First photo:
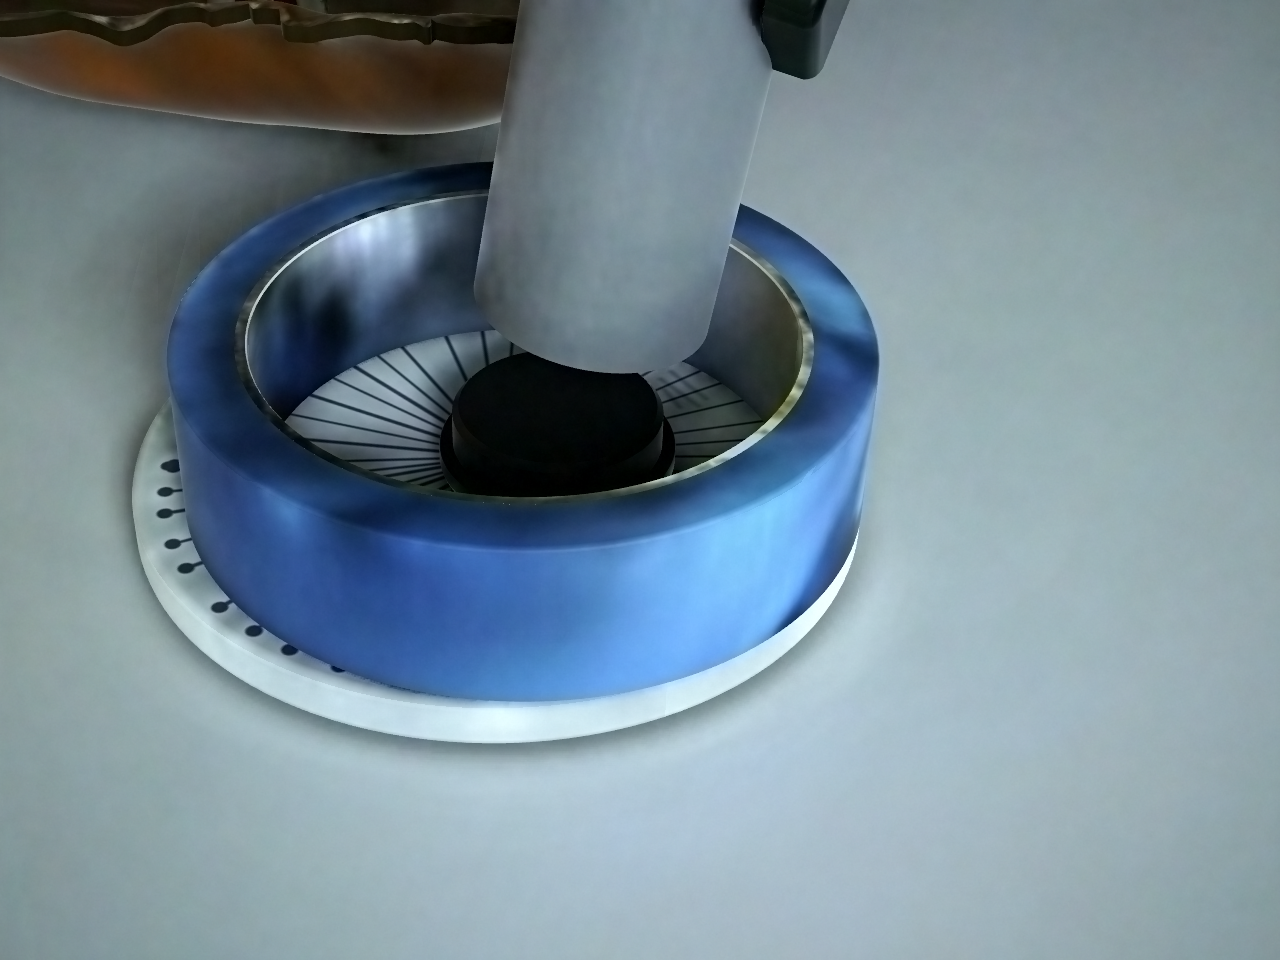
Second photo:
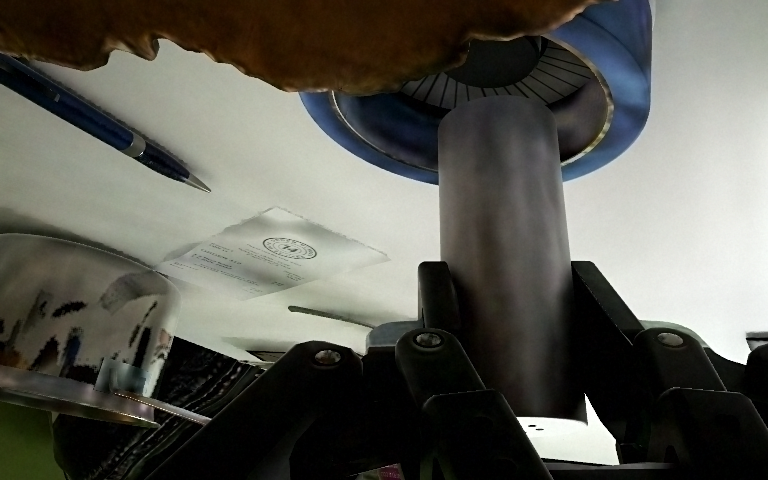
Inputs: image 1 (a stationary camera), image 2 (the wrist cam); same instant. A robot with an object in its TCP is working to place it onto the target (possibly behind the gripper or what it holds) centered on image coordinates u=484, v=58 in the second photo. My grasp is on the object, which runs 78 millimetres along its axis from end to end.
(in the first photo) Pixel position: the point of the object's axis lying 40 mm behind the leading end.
[649, 25]
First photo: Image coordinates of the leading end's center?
[592, 303]
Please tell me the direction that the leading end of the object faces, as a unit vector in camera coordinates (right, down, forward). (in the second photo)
[0.01, -0.91, 0.41]
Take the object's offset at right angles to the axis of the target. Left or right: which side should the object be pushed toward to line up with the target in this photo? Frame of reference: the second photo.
left
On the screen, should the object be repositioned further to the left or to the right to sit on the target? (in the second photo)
It should be repositioned further to the left.
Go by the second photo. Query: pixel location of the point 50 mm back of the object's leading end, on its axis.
[507, 307]
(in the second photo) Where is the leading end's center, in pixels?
[496, 130]
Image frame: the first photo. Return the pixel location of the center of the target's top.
[558, 404]
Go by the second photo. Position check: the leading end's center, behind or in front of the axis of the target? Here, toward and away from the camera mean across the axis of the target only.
Behind
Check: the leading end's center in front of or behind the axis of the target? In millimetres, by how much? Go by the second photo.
Behind, 4.1 mm
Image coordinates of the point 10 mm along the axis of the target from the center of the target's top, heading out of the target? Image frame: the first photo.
[558, 344]
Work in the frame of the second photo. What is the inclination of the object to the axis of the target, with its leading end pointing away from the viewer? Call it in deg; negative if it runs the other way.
1
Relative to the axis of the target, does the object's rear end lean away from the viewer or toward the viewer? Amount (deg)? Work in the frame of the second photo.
Toward, 1°
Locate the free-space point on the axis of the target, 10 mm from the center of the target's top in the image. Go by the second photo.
[480, 88]
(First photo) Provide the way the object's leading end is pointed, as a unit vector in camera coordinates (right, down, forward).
[-0.19, 0.78, 0.60]
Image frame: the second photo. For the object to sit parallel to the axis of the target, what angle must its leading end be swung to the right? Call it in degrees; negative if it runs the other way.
9
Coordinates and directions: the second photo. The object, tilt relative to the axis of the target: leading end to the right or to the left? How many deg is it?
Left, 9°
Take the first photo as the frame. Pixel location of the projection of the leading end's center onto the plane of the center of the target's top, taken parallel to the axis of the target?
[589, 426]
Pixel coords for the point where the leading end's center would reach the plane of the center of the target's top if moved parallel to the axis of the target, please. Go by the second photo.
[503, 69]
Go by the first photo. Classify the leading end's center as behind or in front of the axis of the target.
In front
